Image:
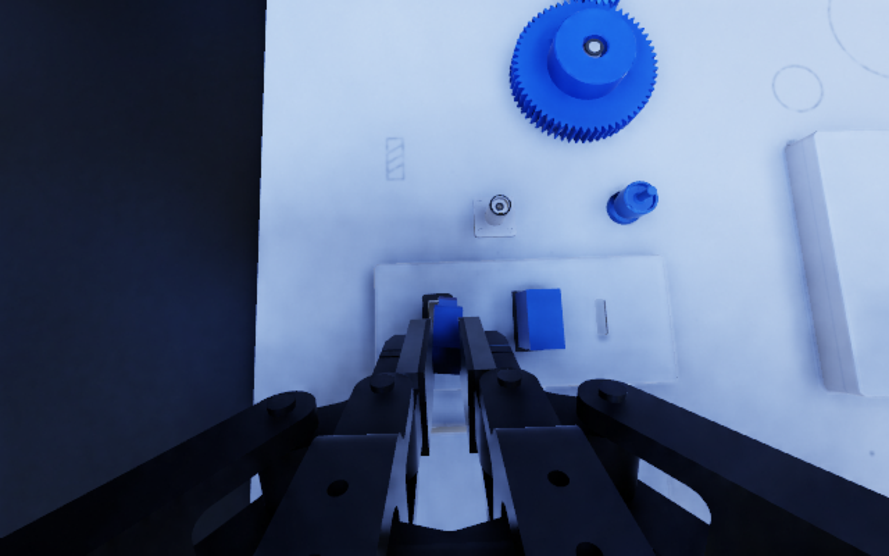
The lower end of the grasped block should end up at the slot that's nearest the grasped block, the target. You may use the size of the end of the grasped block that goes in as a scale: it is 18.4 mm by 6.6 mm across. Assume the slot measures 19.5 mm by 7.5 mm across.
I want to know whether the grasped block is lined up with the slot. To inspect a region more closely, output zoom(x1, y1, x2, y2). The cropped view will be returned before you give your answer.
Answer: zoom(390, 270, 530, 410)
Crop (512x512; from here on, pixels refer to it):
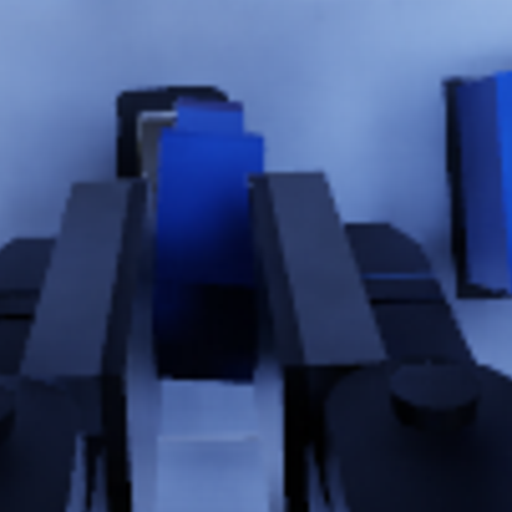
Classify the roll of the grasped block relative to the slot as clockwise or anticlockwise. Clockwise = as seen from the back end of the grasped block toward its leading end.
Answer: Clockwise
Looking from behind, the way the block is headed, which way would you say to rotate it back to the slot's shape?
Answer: Counterclockwise.
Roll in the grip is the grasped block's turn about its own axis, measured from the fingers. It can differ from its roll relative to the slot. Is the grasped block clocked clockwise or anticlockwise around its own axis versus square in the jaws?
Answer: Clockwise
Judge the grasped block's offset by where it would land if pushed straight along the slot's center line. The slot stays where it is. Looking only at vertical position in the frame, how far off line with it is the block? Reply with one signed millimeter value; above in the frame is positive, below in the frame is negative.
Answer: +2.0 mm
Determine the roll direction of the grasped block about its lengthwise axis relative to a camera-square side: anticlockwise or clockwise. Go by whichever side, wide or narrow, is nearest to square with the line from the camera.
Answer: Clockwise
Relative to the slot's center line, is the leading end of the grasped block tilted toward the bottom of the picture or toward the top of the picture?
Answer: Up
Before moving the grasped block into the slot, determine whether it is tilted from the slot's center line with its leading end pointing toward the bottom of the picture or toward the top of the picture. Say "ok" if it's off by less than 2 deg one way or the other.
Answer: Up
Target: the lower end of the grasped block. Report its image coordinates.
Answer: [203, 181]
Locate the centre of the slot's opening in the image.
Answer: [175, 201]
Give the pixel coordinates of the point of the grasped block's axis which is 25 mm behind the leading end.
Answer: [205, 325]
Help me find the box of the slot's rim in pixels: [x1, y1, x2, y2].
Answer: [137, 109, 213, 294]
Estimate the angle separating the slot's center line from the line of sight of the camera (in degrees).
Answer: 0.5 deg
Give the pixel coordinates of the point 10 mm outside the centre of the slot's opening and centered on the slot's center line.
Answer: [174, 201]
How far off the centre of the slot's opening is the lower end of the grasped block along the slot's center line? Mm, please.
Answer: Hard to tell from nearly end-on: roughly 0 to 12 mm. A side view would help.
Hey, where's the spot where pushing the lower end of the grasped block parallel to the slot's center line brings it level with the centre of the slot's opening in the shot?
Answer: [202, 182]
